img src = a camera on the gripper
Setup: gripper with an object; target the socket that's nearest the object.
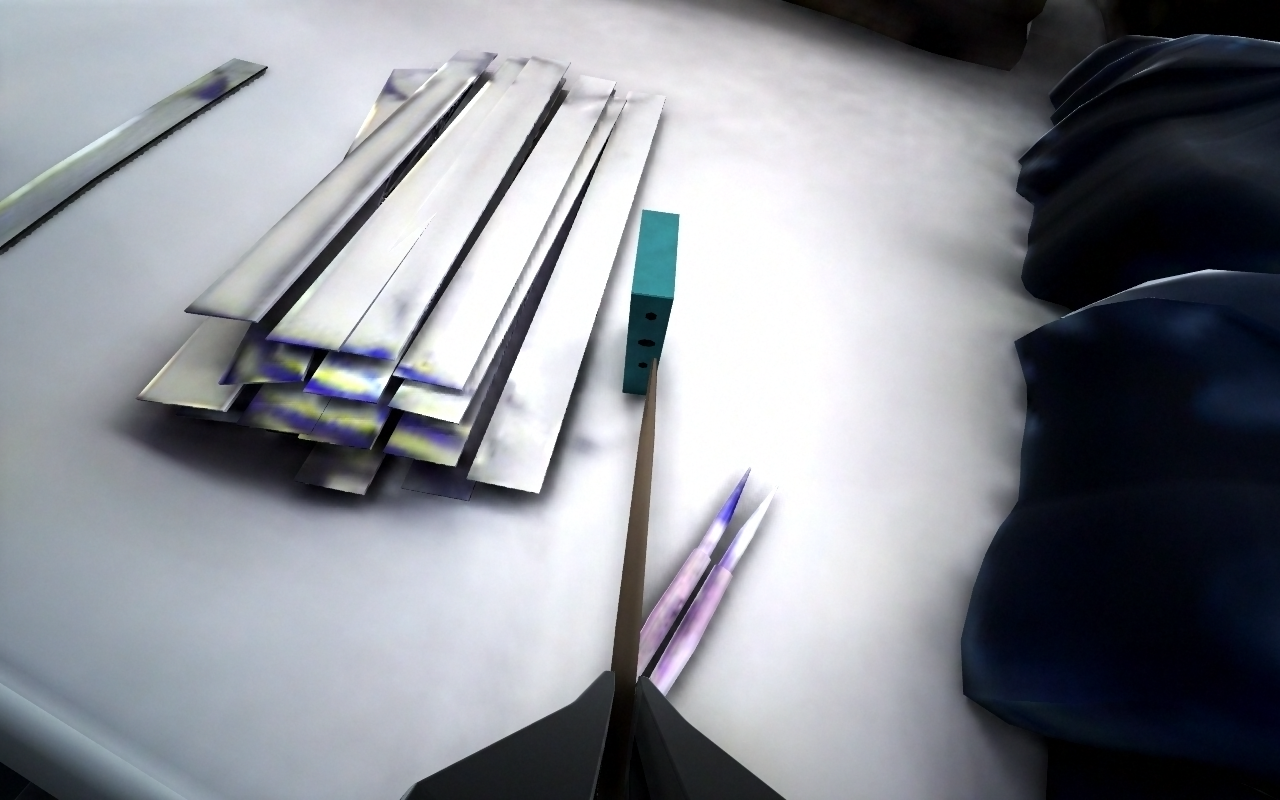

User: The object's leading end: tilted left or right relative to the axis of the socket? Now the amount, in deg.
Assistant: 0 deg

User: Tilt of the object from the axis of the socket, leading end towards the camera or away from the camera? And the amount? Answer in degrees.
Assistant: 0 deg

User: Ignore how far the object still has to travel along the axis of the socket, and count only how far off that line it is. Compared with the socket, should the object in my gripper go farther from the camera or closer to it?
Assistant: It should go closer to the camera.

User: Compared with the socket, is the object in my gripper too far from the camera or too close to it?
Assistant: It's too far from the camera.

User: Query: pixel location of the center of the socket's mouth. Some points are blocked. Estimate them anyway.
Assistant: [646, 343]

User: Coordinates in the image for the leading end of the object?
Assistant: [654, 359]

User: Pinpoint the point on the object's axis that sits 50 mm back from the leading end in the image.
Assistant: [642, 479]

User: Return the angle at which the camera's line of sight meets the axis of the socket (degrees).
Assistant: 53 deg

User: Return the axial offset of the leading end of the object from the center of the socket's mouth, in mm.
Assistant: 5.5 mm

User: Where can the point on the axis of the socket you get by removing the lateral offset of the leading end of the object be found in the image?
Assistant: [645, 354]

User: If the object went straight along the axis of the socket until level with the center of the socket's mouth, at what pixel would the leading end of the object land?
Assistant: [655, 349]
